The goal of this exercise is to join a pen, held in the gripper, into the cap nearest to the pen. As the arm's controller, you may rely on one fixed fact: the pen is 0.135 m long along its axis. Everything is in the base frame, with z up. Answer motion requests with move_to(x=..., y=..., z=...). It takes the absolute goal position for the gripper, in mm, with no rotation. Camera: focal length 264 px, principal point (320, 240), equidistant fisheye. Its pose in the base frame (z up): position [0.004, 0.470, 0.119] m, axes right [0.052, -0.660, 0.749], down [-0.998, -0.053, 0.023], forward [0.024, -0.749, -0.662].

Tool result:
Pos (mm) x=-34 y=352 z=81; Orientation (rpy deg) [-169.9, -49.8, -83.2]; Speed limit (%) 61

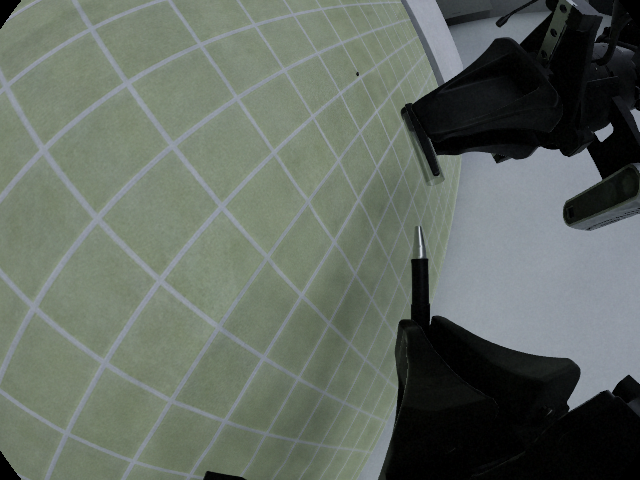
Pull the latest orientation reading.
[-169.9, -49.8, -83.2]
